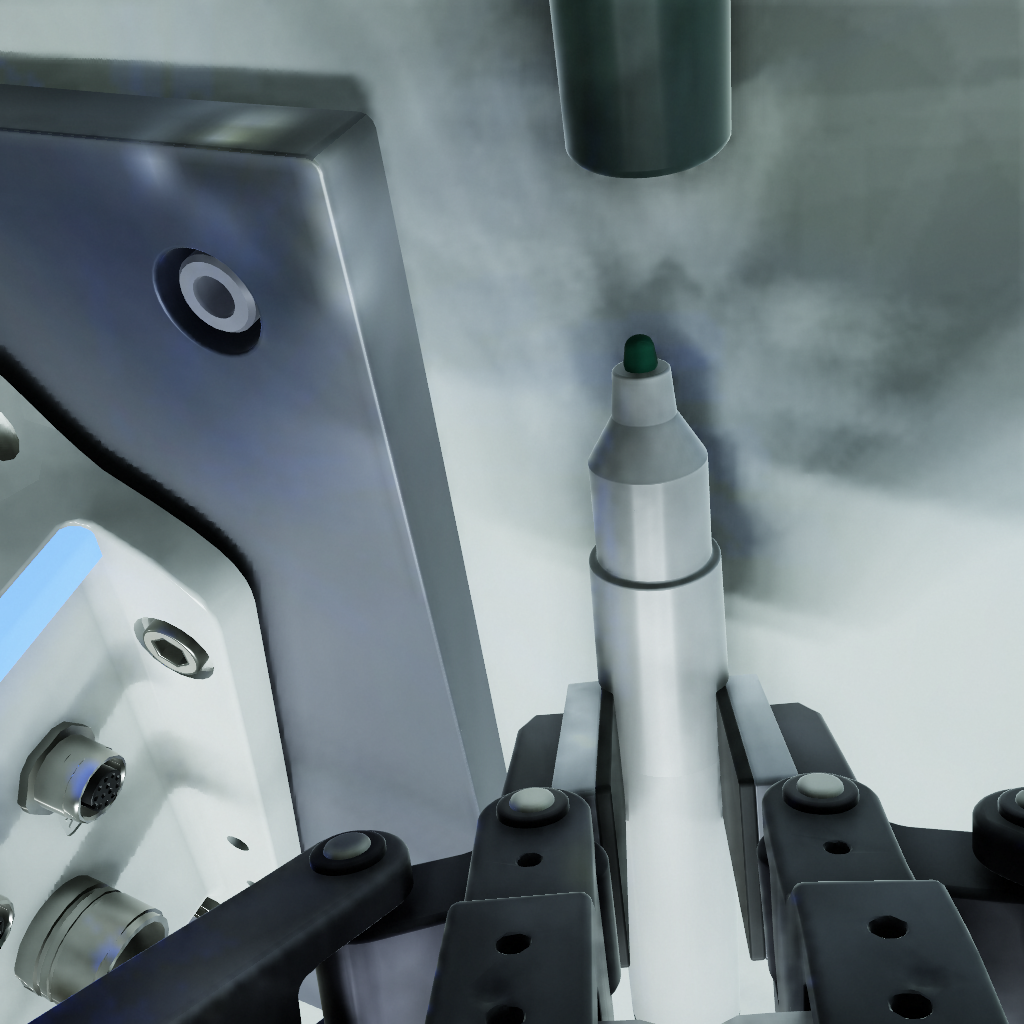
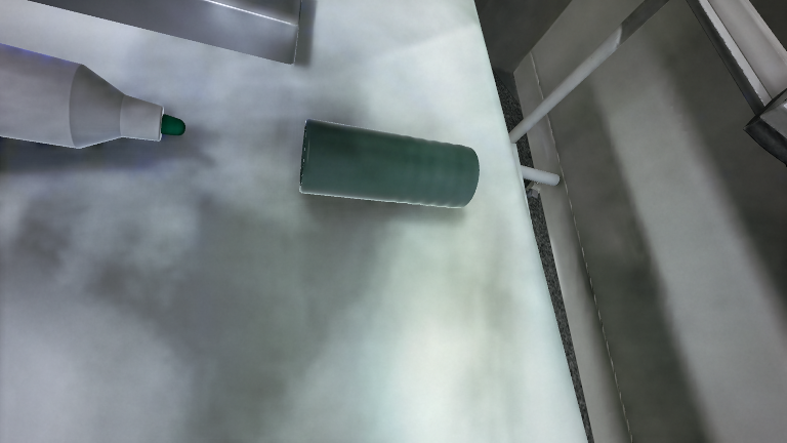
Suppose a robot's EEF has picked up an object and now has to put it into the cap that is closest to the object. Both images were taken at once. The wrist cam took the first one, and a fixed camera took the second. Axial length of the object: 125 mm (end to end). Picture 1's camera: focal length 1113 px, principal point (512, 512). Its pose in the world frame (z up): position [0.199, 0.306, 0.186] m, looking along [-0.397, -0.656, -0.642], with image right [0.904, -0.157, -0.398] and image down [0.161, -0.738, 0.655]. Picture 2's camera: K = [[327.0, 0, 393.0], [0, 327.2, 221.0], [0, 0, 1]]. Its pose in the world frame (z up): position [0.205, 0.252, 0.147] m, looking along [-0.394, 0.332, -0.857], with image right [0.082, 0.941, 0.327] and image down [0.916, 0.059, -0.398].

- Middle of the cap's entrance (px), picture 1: (647, 141)
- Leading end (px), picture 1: (638, 335)
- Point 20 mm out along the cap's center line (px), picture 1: (657, 305)
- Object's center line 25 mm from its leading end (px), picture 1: (651, 519)
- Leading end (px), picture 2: (185, 128)
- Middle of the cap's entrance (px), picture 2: (302, 156)
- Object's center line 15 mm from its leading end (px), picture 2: (89, 108)
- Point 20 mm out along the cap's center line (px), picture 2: (205, 142)
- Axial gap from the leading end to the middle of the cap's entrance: 24.0 mm
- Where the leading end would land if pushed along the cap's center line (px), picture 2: (303, 146)
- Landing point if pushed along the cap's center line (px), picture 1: (624, 143)
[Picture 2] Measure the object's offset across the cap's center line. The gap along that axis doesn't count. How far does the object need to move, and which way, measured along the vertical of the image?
2.3 mm toward the bottom
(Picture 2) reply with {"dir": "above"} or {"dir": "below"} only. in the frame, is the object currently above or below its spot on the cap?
{"dir": "above"}
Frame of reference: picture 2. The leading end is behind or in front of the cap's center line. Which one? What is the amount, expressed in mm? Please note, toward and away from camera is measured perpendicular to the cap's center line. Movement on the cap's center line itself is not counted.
0.7 mm behind
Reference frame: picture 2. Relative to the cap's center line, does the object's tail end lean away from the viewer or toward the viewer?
Toward
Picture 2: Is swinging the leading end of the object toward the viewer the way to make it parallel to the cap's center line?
Yes
